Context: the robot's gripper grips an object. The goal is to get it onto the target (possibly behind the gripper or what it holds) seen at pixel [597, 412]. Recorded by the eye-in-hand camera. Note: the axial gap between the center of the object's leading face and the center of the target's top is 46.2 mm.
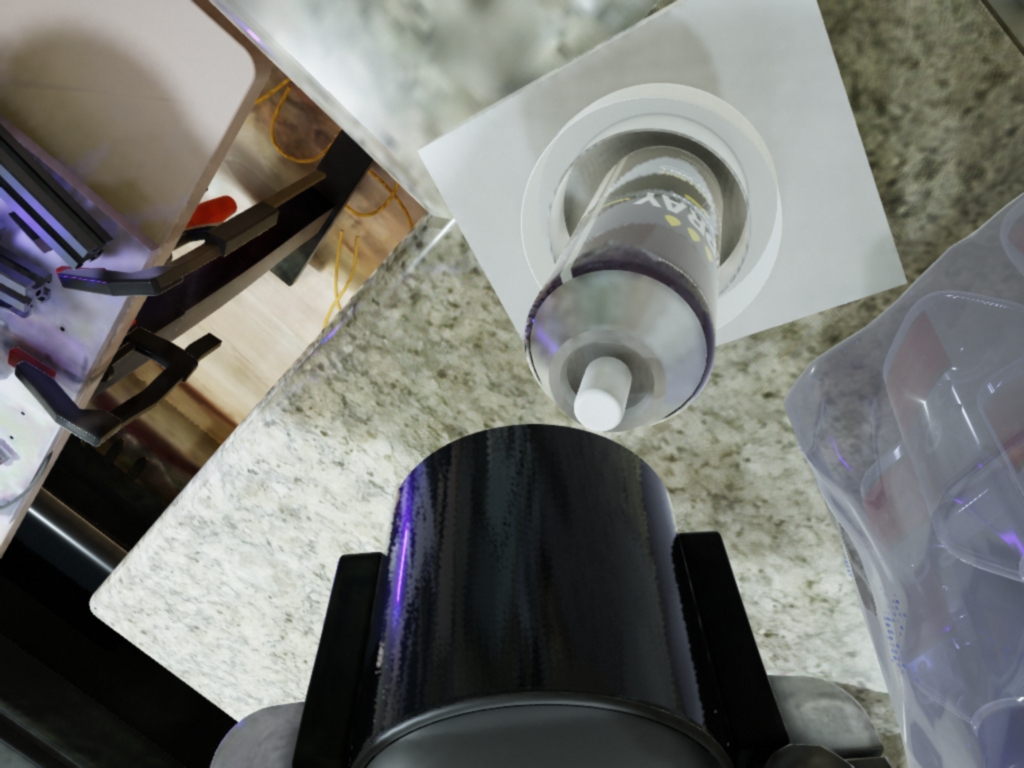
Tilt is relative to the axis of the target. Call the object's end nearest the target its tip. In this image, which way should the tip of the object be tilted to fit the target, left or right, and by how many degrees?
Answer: Right, 16 degrees
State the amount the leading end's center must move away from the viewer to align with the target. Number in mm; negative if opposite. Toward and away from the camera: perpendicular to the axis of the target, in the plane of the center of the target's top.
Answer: 1
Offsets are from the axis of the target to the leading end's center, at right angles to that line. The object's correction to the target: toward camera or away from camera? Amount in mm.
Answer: Away from camera, 1 mm.
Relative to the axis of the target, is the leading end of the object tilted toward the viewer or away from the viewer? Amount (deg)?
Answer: Toward, 1 degree
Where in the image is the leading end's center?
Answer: (531, 533)
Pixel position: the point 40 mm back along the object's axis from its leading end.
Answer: (538, 749)
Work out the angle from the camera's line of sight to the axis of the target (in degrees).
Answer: 34 degrees
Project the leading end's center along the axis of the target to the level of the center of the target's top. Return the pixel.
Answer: (577, 401)
